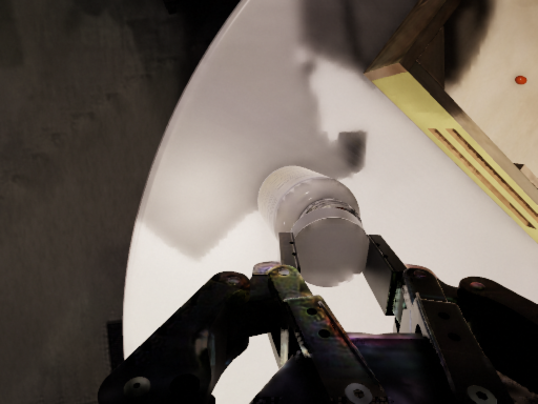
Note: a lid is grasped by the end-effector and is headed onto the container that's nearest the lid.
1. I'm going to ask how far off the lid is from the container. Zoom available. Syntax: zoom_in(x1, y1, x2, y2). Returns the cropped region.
zoom_in(230, 150, 400, 320)
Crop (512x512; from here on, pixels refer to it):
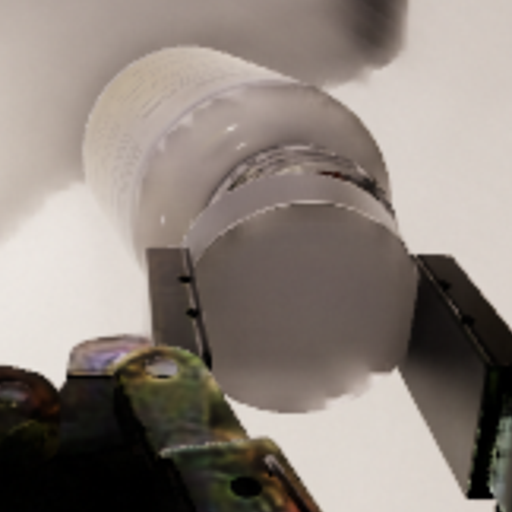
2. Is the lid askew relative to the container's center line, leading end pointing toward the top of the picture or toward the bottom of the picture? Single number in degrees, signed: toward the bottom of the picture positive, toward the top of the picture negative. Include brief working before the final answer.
Leading end at [289, 278]
10 mm back along its center line: [299, 309]
If it were straight, that would be at [311, 299]
The difference has a component of 10.0 px toward the bottom of the picture
At about 5.86 px/mm, that's 10.0 / 5.86 = 1.7 mm
Its rear end leans asin(1.7 / 10) = 10° that way, so its leading end points toward the top of the picture
Final answer: -10
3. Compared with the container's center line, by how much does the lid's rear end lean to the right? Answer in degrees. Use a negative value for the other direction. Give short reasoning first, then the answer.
Leading end at [289, 278]
10 mm back along its center line: [299, 309]
If it were straight, that would be at [311, 299]
The difference has a component of 10.7 px to the left
At about 5.86 px/mm, that's 10.7 / 5.86 = 1.8 mm
Its rear end leans asin(1.8 / 10) = 10° that way, so its leading end points to the right
Final answer: -10
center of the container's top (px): [312, 257]
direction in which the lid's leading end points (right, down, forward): [-0.01, -0.39, 0.92]
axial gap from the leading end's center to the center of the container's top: 10.3 mm
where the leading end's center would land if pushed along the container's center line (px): [269, 259]
